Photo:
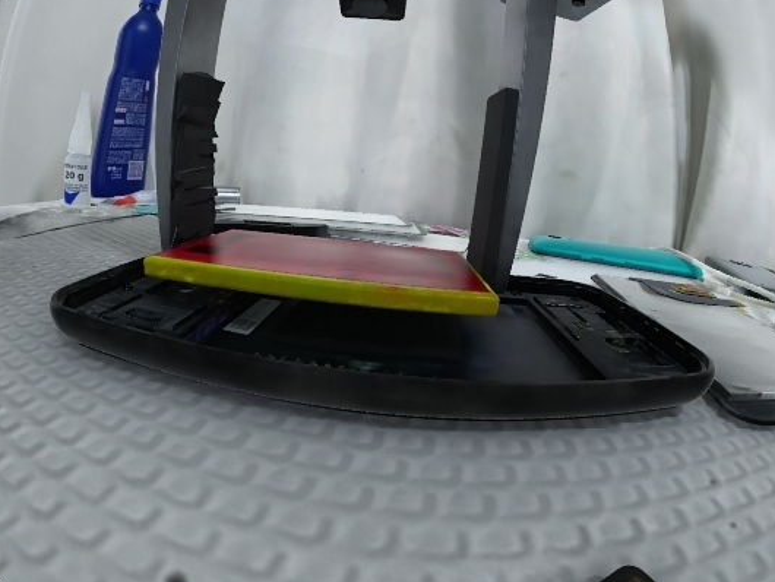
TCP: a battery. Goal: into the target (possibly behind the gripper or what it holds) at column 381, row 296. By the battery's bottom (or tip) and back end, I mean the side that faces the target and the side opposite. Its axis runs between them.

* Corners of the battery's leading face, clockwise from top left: [143, 276], [232, 241], [458, 264], [497, 318]
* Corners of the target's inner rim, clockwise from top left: [35, 297], [192, 242], [588, 281], [731, 368]
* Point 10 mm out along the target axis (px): [385, 252]
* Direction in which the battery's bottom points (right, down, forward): [-0.10, 0.98, 0.17]
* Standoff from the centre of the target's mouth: 1.5 mm
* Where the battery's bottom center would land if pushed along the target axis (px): [325, 276]
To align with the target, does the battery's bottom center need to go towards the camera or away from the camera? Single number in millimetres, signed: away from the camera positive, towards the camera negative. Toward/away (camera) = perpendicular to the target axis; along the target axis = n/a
-13.8
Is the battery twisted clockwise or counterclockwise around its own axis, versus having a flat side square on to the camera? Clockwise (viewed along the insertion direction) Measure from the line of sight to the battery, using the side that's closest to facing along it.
Clockwise
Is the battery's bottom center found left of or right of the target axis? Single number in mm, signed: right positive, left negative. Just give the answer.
-13.7
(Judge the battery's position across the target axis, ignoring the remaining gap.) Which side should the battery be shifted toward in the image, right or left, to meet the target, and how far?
Right, 13.7 mm
